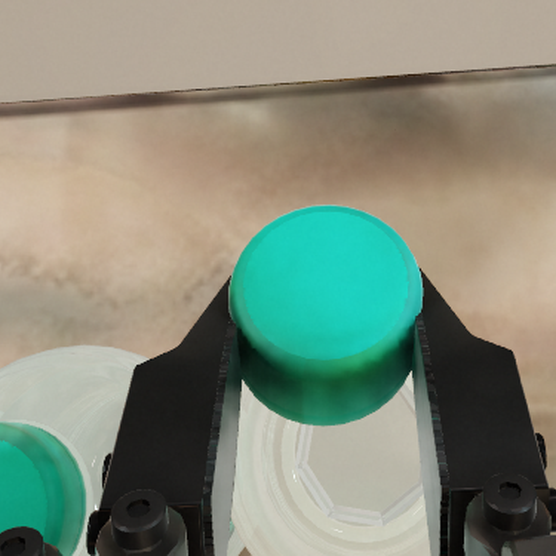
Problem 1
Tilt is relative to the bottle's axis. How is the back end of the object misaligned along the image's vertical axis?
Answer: Tilted up
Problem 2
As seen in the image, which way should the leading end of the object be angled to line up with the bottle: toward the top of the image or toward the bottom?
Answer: top
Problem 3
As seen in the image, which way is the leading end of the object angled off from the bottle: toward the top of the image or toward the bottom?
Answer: bottom
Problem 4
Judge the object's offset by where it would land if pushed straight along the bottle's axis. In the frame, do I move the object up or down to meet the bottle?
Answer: down
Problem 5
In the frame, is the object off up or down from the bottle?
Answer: up
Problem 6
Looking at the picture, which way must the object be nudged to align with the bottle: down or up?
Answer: Down
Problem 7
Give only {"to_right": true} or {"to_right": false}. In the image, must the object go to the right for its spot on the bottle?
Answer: {"to_right": true}
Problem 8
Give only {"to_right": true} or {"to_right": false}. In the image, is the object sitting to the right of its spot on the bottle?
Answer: {"to_right": false}
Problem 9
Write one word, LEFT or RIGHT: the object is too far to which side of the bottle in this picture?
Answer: LEFT
